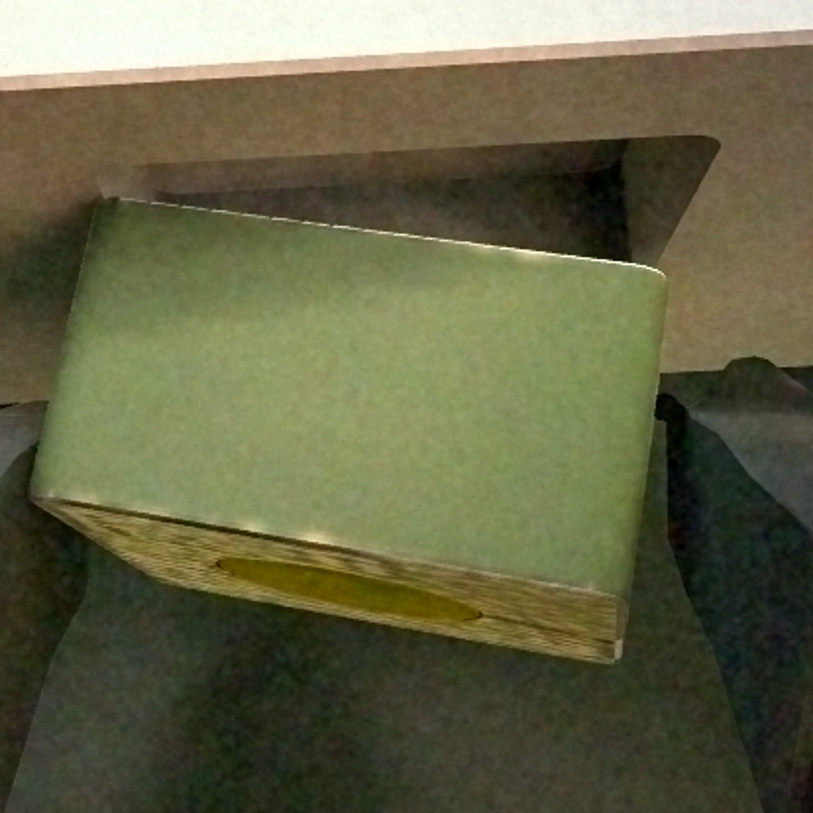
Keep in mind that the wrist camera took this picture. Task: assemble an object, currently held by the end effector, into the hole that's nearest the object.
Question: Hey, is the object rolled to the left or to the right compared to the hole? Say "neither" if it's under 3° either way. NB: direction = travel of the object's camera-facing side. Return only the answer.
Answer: Left

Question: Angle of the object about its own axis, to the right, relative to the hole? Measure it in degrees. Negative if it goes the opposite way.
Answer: -7.7

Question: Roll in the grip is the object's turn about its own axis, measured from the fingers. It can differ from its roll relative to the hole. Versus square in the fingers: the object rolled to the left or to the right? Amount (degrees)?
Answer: 7.8° left

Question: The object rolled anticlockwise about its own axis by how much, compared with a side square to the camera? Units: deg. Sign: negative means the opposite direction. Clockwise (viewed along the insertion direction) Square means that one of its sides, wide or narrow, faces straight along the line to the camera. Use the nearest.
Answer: +9.0

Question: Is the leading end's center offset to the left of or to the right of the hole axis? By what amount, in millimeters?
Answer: 0.2 mm left

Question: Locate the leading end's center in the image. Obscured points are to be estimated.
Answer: (400, 312)

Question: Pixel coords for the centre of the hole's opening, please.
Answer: (399, 247)

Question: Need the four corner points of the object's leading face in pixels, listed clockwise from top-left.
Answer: (89, 189), (675, 264), (655, 412), (207, 345)

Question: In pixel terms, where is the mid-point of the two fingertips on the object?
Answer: (365, 431)

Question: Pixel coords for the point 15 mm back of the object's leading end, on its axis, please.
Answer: (363, 511)

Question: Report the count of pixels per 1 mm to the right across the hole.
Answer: 13.5

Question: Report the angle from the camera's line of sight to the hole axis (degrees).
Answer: 72.1

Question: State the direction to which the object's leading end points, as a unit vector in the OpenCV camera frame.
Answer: [0.20, -0.94, 0.28]

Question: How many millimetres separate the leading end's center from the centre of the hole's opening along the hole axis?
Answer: 5.0 mm

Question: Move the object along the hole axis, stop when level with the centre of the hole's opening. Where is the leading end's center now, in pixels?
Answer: (396, 247)

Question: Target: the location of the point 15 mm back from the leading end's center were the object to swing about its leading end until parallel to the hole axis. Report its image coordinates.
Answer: (413, 515)
